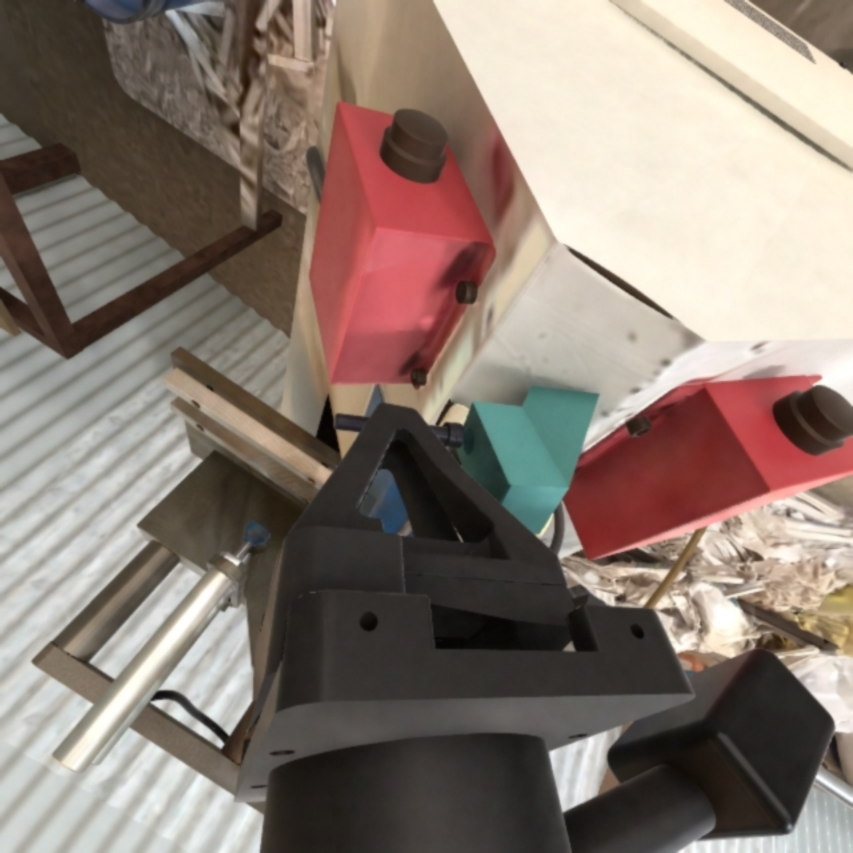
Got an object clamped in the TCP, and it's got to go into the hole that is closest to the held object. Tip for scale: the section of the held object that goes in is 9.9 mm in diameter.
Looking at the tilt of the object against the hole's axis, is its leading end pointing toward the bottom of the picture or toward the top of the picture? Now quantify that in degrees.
2° down

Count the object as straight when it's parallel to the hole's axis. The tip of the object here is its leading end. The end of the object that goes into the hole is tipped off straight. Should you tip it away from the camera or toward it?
toward

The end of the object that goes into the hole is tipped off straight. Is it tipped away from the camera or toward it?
away

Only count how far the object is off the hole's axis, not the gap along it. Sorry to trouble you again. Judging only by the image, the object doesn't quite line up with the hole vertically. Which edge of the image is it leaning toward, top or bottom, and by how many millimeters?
Top, 2 mm

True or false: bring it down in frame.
True

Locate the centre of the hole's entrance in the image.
(468, 441)

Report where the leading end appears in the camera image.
(459, 435)

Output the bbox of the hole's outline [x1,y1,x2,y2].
[463, 428, 474, 455]

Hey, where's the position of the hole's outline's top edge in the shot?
(469, 428)

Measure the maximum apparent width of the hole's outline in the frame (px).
28

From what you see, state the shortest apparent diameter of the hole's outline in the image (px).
11

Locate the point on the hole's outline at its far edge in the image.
(463, 441)

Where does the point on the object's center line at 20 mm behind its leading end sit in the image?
(410, 430)

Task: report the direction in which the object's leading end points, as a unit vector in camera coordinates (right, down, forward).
[0.93, 0.12, 0.36]

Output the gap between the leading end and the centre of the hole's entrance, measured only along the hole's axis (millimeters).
4

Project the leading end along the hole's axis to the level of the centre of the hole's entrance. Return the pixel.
(468, 436)

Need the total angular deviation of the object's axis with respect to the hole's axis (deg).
4
